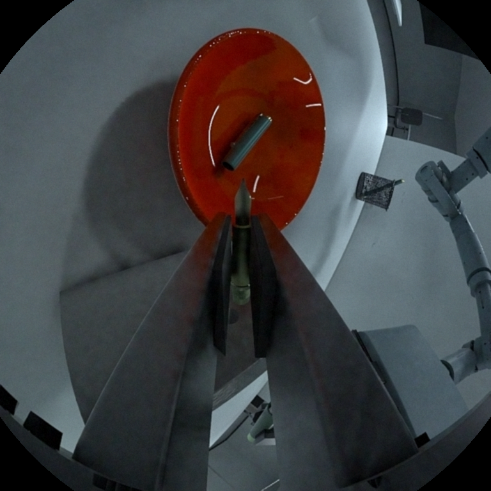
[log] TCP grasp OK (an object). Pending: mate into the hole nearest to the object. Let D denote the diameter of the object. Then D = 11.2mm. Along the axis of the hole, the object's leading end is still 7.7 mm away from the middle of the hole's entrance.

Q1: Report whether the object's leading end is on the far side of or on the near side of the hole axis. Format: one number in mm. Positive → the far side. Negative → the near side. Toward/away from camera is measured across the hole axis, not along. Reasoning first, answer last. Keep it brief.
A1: Leading end at (241, 299), hole at (228, 315)
Gap along the axis ≈ 7.7 mm
Pushed straight in, it lands at (239, 310)
Its miss has a component of 6.6 px to the far side
Scale that way ≈ 1.33 px/mm
Offset = 6.6 / 1.33 = 5.0 mm
Answer: 5.0

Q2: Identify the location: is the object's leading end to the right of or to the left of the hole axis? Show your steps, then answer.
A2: Leading end at (241, 299), hole at (228, 315)
Gap along the axis ≈ 7.7 mm
Pushed straight in, it lands at (239, 310)
Its miss has a component of 11.0 px right
Scale that way ≈ 1.89 px/mm
Offset = 11.0 / 1.89 = 5.8 mm
Answer: Right

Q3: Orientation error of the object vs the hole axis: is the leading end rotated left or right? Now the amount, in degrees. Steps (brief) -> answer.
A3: Leading end at (241, 299)
50 mm back along its center line: (243, 203)
If it were straight, that would be at (251, 204)
The difference has a component of 8.7 px left
At about 2.5 px/mm, that's 8.7 / 2.5 = 3.5 mm
Its back end leans asin(3.5 / 50) = 4° that way, so its leading end points right
Answer: Right, 4°
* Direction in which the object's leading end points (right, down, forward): [-0.03, 0.90, 0.44]
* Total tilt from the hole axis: 4°
